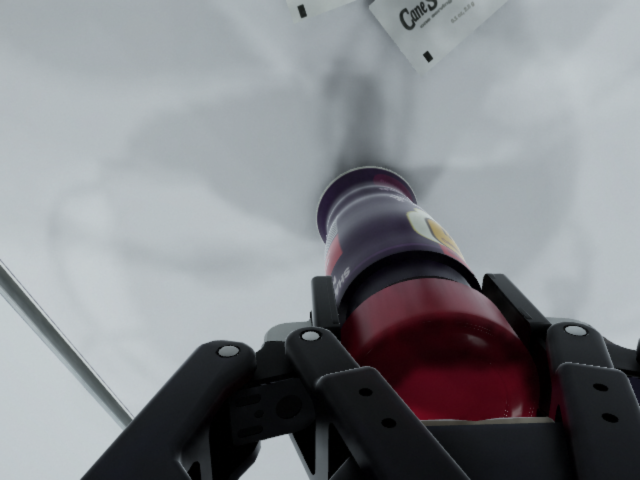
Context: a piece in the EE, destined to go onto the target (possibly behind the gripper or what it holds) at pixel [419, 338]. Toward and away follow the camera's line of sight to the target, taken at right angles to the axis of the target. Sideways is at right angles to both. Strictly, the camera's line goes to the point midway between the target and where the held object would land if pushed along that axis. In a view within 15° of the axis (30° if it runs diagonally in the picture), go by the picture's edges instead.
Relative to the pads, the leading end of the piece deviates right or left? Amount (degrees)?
0°
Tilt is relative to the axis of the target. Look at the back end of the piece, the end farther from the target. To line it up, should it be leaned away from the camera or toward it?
Away
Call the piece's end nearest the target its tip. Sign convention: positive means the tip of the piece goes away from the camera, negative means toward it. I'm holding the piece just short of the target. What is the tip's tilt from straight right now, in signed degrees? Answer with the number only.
4
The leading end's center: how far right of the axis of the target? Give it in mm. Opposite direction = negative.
-1.8
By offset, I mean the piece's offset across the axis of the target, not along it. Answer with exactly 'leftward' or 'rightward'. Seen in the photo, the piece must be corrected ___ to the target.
rightward
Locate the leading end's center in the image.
(422, 361)
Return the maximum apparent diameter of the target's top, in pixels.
142 px
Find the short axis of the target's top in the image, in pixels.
116 px
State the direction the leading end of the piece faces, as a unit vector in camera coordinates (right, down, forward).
[-0.03, -0.32, 0.95]
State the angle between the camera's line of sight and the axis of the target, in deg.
36°
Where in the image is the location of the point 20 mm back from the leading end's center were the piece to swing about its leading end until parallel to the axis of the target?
(442, 409)
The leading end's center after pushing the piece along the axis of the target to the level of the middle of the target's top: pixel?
(413, 339)
